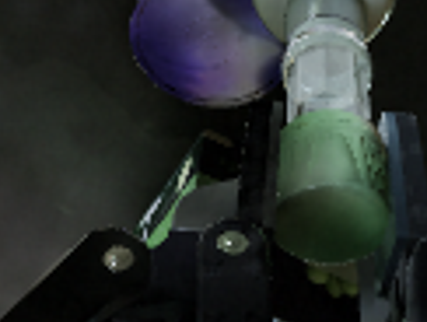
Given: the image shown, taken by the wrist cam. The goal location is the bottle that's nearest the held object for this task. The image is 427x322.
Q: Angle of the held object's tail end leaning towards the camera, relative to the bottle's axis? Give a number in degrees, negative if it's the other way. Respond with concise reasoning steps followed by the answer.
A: If it were straight, the held object would be seen about 43° from end-on
It's seen about 43° from end-on
Its tail end leans 43 - 43 = 0°
So: 0
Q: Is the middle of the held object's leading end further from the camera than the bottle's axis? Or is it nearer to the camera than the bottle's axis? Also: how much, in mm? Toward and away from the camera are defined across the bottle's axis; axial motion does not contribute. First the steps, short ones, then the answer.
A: Leading end at (329, 151), bottle at (328, 120)
Gap along the axis ≈ 15.3 mm
Pushed straight on, it lands at (328, 108)
Its miss has a component of 11.9 px nearer to the camera
Scale that way ≈ 3.13 px/mm
Offset = 11.9 / 3.13 = 3.8 mm
So: Nearer, 3.8 mm
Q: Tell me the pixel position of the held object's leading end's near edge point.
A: (328, 108)
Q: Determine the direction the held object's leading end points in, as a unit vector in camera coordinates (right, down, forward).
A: [-0.05, -0.63, 0.78]
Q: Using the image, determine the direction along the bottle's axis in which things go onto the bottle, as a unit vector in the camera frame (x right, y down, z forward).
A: [-0.06, -0.64, 0.77]
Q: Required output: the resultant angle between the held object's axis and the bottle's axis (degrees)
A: 1°
